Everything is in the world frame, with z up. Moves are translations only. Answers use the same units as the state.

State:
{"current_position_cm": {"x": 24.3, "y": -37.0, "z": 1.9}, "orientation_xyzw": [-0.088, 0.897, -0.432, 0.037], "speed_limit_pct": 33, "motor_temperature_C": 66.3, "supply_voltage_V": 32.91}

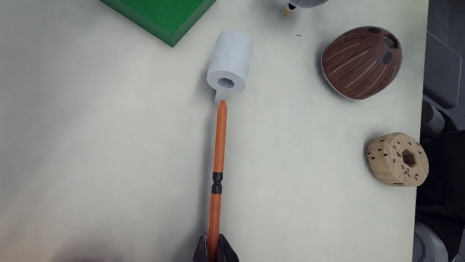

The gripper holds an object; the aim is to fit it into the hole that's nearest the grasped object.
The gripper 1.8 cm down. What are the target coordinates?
{"x": 24.3, "y": -37.0, "z": 0.1}
